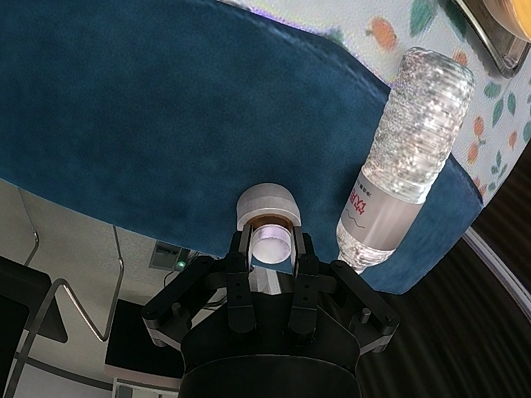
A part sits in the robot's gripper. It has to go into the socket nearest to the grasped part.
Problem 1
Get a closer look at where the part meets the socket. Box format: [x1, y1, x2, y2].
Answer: [220, 180, 320, 280]
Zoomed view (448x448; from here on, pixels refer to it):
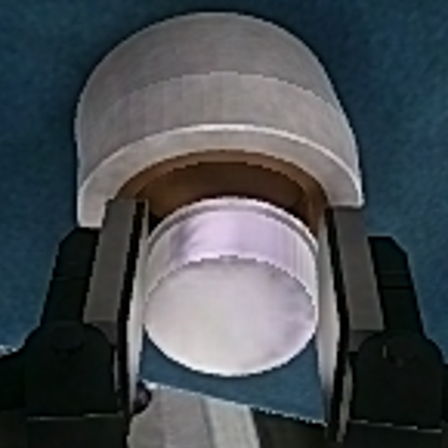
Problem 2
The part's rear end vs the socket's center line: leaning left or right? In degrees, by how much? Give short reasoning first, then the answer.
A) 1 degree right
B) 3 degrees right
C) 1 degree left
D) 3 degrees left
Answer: Leading end at (231, 264)
10 mm back along its center line: (230, 304)
If it were straight, that would be at (233, 313)
The difference has a component of 2.7 px left
At about 5.81 px/mm, that's 2.7 / 5.81 = 0.5 mm
Its rear end leans asin(0.5 / 10) = 3° that way, so its leading end points right
Answer: D
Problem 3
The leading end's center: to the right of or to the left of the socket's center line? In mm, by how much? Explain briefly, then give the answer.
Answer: Leading end at (231, 264), socket at (220, 216)
Gap along the axis ≈ 9.1 mm
Pushed straight in, it lands at (230, 221)
Its miss has a component of 9.7 px right
Scale that way ≈ 5.52 px/mm
Offset = 9.7 / 5.52 = 1.8 mm
Answer: Right, 1.8 mm
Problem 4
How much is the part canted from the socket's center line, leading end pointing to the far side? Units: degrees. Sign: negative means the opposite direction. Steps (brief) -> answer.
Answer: Leading end at (231, 264)
10 mm back along its center line: (230, 304)
If it were straight, that would be at (233, 313)
The difference has a component of 7.3 px to the near side
At about 2.88 px/mm, that's 7.3 / 2.88 = 2.5 mm
Its rear end leans asin(2.5 / 10) = 14° that way, so its leading end points to the far side
Answer: 14
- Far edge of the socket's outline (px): (222, 265)
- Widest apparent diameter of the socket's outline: 183 px
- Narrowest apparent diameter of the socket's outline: 104 px
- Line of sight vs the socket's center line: 56 degrees
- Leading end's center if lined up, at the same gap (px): (221, 259)
